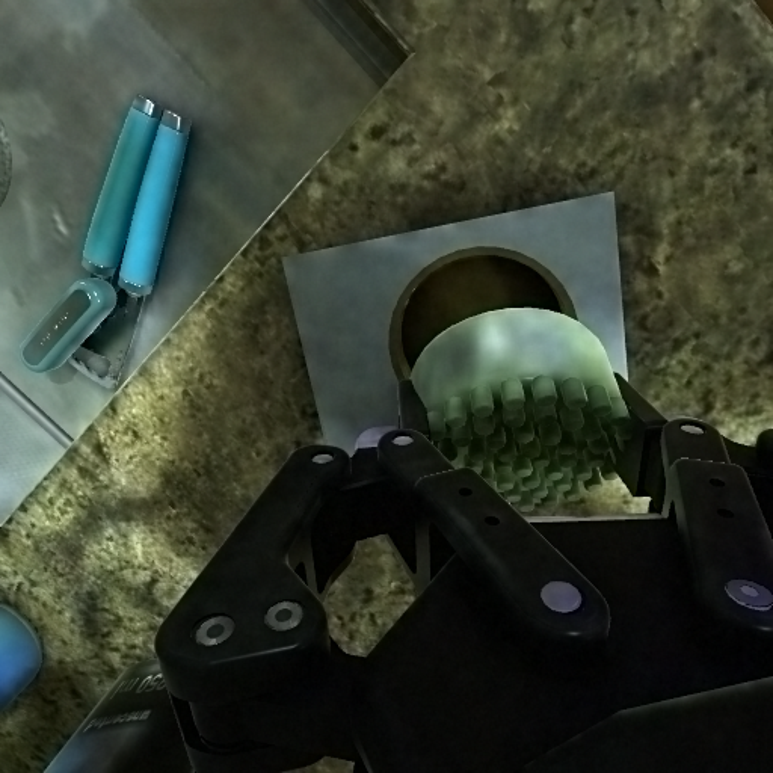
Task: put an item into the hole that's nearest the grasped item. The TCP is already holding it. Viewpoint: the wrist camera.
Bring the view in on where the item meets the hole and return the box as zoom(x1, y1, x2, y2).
zoom(240, 120, 670, 550)
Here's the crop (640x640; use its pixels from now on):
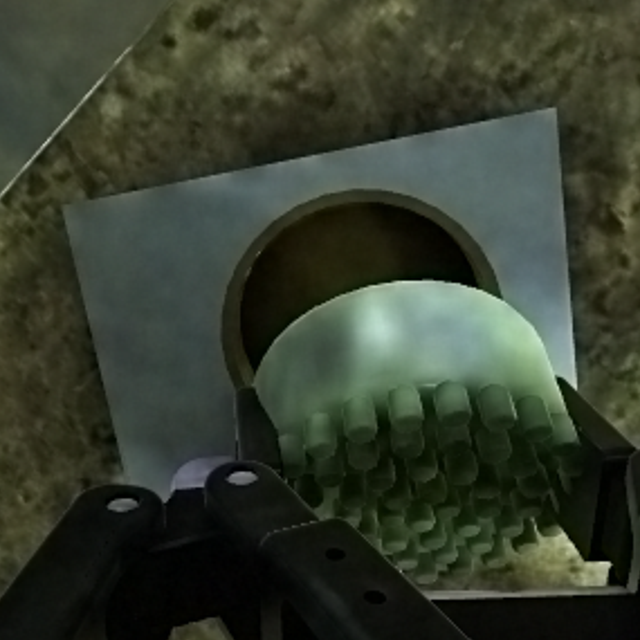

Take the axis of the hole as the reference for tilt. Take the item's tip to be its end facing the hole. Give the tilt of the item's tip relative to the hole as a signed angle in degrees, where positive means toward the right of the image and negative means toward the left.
-8°

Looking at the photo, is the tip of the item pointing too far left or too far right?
It's pointing too far left.

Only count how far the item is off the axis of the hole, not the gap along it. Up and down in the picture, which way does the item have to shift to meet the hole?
Up

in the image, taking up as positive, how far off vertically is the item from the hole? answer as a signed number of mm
-4.2 mm

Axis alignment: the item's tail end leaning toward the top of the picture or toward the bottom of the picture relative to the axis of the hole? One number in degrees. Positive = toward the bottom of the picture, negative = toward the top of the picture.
34
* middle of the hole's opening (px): (358, 333)
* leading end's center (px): (391, 375)
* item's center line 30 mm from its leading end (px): (414, 494)
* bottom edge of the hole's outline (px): (352, 453)
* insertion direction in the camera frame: [0.15, -0.29, 0.95]
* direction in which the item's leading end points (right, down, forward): [-0.01, -0.78, 0.63]

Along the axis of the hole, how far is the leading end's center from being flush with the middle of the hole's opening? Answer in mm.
Hard to tell from nearly end-on: roughly 19 to 40 mm. A look from the side would settle it.
